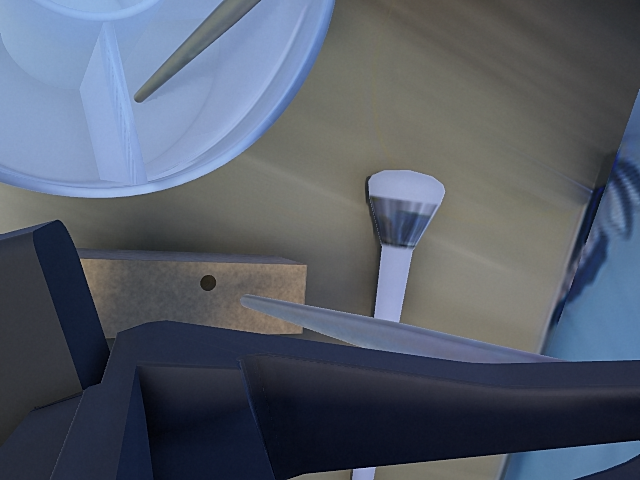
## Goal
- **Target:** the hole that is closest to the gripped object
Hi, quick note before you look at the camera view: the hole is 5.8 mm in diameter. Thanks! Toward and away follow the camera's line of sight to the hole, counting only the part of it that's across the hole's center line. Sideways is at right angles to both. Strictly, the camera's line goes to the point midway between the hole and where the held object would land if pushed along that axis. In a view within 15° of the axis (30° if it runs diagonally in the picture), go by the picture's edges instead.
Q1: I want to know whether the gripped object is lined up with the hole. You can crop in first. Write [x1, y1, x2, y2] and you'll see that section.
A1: [170, 230, 290, 350]
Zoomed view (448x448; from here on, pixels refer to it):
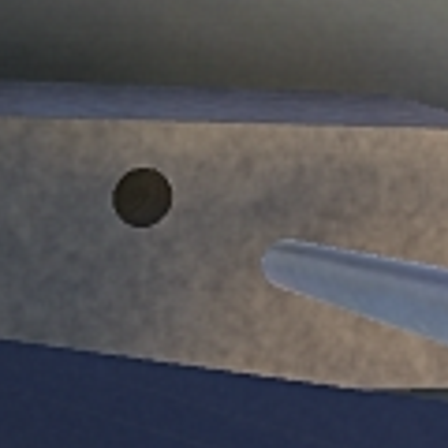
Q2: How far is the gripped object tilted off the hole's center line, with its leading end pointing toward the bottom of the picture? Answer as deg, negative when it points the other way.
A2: 6
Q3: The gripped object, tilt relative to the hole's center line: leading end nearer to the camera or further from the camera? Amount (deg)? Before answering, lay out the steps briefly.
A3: Leading end at (276, 261)
20 mm back along its center line: (390, 291)
If it were straight, that would be at (357, 304)
The difference has a component of 23.7 px further from the camera
At about 12.27 px/mm, that's 23.7 / 12.27 = 1.9 mm
Its back end leans asin(1.9 / 20) = 5° that way, so its leading end points nearer to the camera
Answer: Nearer, 5 degrees
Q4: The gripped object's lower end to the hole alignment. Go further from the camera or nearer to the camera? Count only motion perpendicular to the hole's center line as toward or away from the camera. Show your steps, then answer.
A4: Leading end at (276, 261), hole at (142, 197)
Gap along the axis ≈ 33.0 mm
Pushed straight in, it lands at (173, 205)
Its miss has a component of 30.0 px further from the camera
Scale that way ≈ 10.05 px/mm
Offset = 30.0 / 10.05 = 3.0 mm
Answer: Nearer
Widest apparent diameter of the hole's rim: 62 px
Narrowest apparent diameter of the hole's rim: 59 px
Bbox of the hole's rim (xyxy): [112, 167, 172, 227]
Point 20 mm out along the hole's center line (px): (199, 229)
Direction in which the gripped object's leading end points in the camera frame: [-0.54, -0.03, 0.84]
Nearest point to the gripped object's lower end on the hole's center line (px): (242, 253)
